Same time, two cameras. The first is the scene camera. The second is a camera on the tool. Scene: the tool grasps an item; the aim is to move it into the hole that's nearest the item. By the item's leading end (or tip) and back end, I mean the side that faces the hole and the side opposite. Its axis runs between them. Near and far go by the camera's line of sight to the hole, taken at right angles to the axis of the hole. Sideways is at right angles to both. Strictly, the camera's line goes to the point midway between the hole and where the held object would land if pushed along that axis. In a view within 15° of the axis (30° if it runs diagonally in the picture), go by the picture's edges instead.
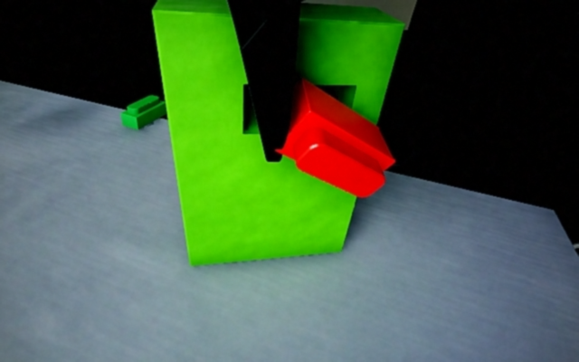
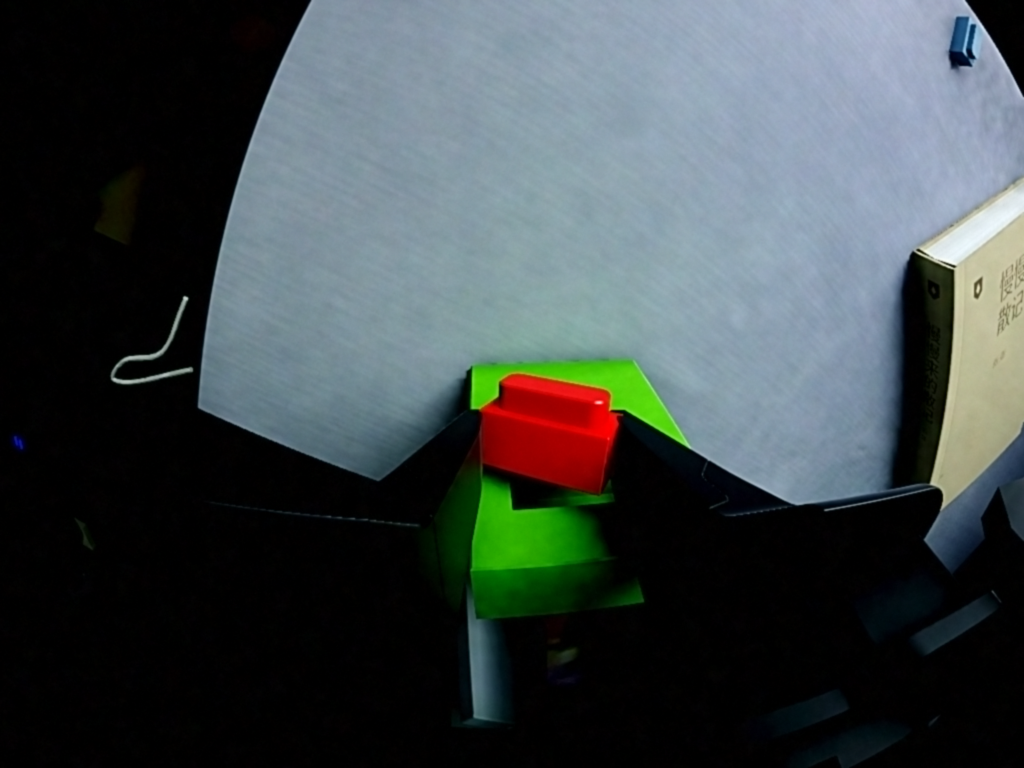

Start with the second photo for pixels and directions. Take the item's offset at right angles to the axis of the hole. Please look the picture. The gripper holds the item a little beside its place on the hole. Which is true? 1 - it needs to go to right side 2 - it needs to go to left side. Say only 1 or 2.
1
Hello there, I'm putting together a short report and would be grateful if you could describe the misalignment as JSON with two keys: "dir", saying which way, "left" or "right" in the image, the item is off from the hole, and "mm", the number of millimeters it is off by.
{"dir": "left", "mm": 8}
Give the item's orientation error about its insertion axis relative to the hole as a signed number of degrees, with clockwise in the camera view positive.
31.1°
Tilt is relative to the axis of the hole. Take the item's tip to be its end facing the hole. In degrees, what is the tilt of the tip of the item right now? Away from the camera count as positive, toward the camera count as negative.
-9.9°
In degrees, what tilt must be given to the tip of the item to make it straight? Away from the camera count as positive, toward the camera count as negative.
+9.9°
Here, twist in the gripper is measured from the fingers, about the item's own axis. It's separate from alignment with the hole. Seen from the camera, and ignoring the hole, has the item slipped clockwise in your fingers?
Yes
